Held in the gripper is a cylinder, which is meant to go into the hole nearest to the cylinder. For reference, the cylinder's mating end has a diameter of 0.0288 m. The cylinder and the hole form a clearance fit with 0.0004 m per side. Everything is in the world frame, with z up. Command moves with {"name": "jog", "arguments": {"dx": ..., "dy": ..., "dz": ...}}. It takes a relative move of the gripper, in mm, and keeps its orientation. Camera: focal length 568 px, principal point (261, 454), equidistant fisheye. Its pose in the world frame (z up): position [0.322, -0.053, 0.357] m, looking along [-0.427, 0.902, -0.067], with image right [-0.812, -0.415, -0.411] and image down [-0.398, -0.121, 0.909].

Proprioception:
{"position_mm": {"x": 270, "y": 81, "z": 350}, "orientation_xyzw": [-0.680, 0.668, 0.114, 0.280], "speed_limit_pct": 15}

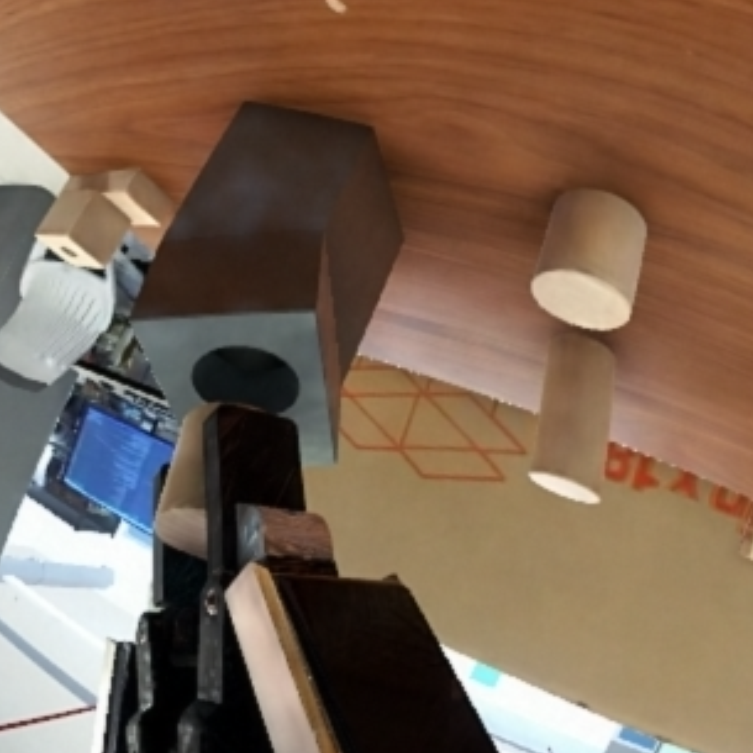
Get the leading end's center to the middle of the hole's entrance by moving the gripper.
{"name": "jog", "arguments": {"dx": 2, "dy": 3, "dz": -14}}
